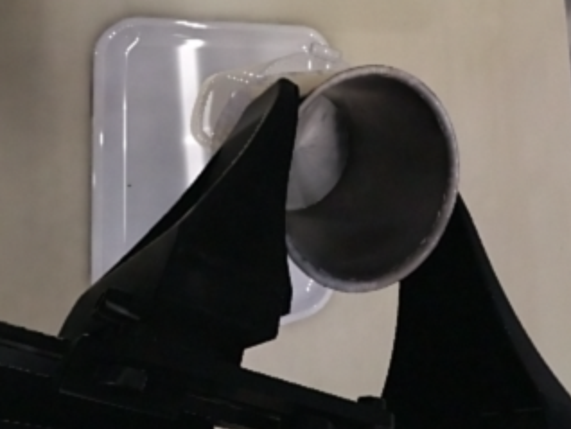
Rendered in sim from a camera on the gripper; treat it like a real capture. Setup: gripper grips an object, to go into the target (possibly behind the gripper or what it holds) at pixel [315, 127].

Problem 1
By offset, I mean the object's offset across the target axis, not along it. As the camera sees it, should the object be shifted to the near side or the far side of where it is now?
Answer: the far side
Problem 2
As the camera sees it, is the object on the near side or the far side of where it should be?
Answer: the near side
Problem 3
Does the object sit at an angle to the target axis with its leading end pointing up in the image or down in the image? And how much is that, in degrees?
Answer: up, 1 deg
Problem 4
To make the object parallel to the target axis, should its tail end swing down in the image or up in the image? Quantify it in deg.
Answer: up, 1 deg
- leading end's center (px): [285, 144]
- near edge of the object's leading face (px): [213, 129]
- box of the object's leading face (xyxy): [211, 73, 347, 219]
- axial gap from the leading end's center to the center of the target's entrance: 4 mm
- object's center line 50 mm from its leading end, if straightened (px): [333, 159]
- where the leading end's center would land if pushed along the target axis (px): [282, 144]
